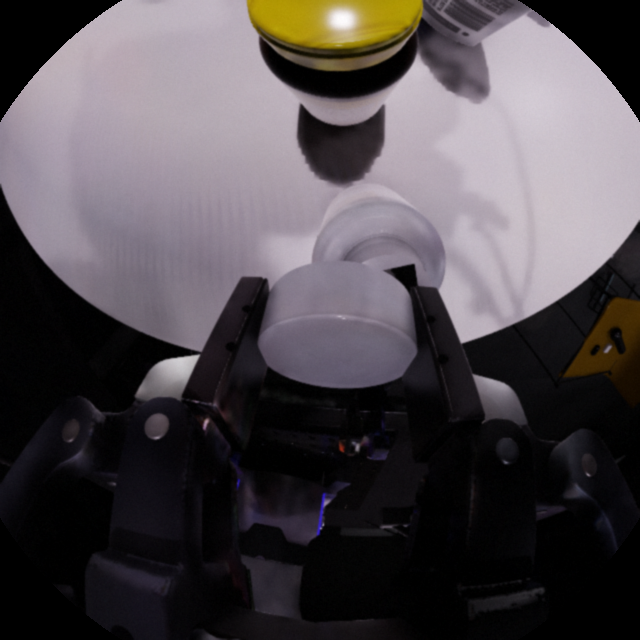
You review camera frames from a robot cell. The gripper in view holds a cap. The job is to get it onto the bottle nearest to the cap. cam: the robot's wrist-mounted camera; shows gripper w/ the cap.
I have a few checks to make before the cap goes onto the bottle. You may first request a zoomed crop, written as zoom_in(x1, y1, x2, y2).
zoom_in(180, 170, 490, 480)
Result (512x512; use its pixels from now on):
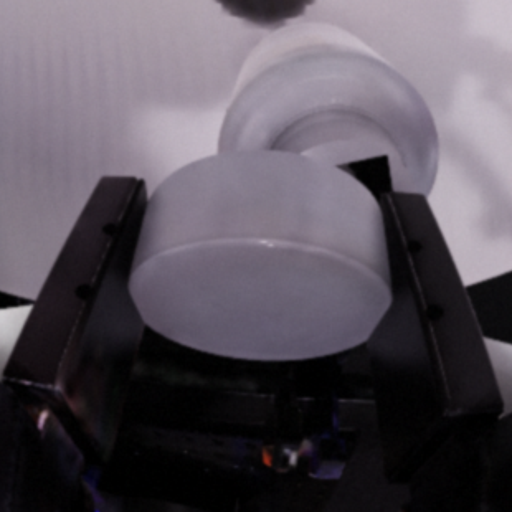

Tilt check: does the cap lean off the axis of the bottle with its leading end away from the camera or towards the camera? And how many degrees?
Towards, 20 degrees

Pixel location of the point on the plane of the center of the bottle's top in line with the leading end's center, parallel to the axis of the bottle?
(266, 195)

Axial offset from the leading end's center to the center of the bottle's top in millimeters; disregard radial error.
14 mm

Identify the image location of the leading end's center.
(263, 237)

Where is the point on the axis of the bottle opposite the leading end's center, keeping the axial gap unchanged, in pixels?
(353, 257)

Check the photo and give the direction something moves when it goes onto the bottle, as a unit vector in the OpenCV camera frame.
[0.09, -0.58, 0.81]

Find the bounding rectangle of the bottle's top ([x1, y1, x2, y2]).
[265, 140, 418, 273]

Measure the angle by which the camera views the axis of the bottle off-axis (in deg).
32 degrees

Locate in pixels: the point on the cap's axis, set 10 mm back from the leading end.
(260, 291)

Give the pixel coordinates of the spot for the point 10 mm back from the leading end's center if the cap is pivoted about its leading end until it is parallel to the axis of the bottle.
(261, 276)

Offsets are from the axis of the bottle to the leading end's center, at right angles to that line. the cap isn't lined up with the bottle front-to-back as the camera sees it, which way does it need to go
back, away from the camera

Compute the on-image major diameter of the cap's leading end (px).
239 px

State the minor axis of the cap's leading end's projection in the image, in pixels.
143 px

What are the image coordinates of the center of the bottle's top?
(343, 213)

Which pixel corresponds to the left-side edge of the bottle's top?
(265, 221)
